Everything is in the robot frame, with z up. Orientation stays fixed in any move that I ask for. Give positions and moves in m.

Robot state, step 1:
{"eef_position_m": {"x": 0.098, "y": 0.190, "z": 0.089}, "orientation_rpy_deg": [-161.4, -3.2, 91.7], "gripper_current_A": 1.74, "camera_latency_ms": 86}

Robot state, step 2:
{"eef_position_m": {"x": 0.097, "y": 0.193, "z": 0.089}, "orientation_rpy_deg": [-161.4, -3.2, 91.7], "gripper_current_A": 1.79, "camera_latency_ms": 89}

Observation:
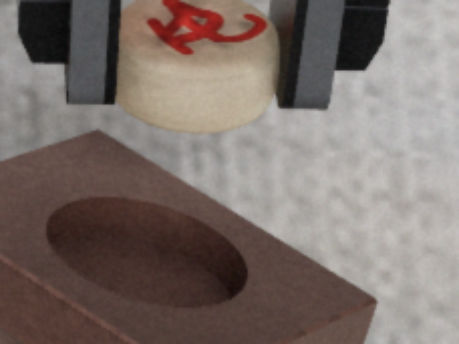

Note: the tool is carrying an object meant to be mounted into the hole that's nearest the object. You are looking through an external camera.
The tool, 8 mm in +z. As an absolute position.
{"x": 0.097, "y": 0.193, "z": 0.097}
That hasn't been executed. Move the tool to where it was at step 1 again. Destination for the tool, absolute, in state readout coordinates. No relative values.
{"x": 0.098, "y": 0.190, "z": 0.089}
